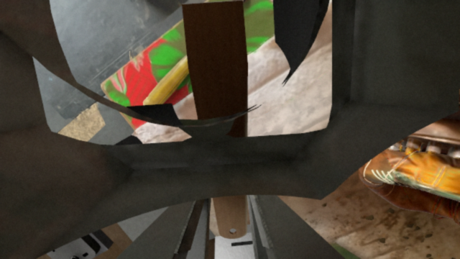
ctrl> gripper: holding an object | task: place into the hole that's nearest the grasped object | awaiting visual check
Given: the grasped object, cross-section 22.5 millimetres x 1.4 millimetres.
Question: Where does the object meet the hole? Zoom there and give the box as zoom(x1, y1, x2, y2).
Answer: zoom(170, 149, 280, 259)
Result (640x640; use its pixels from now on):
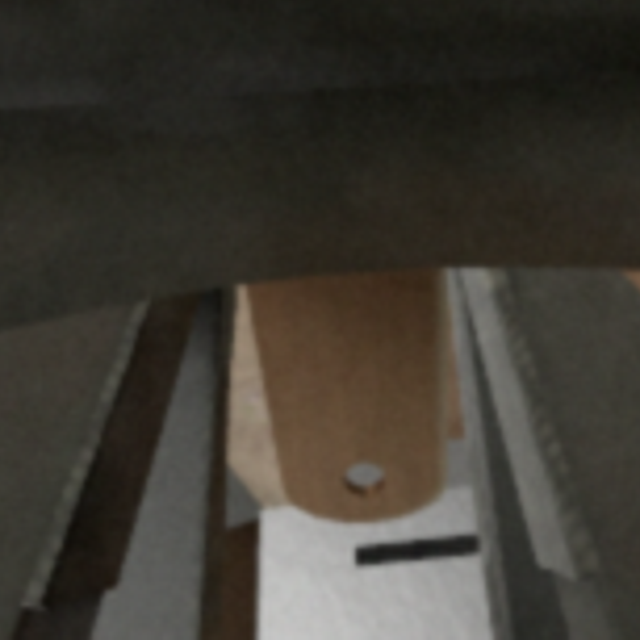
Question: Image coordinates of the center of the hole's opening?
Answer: [425, 549]
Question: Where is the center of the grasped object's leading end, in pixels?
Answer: [368, 517]
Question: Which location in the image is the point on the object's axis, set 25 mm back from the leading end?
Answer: [360, 431]
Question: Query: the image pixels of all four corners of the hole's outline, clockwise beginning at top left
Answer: [355, 546], [496, 531], [498, 552], [355, 566]
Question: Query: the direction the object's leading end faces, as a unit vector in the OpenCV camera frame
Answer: [0.05, 0.79, 0.62]
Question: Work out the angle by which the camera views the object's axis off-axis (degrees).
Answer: 23.3
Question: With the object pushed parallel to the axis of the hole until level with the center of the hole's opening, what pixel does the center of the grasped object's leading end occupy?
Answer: [416, 584]
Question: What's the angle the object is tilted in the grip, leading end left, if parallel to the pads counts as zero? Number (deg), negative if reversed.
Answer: +0.2
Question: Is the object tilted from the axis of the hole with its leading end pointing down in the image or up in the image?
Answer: Down
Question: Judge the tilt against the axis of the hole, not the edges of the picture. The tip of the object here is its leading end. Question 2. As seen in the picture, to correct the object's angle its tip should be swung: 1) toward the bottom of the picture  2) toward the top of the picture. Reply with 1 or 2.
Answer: 2
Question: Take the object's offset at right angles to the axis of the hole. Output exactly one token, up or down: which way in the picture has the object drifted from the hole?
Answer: down
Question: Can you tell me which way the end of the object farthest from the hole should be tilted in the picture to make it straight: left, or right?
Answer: Left
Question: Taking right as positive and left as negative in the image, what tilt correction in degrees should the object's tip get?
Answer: 10.4°
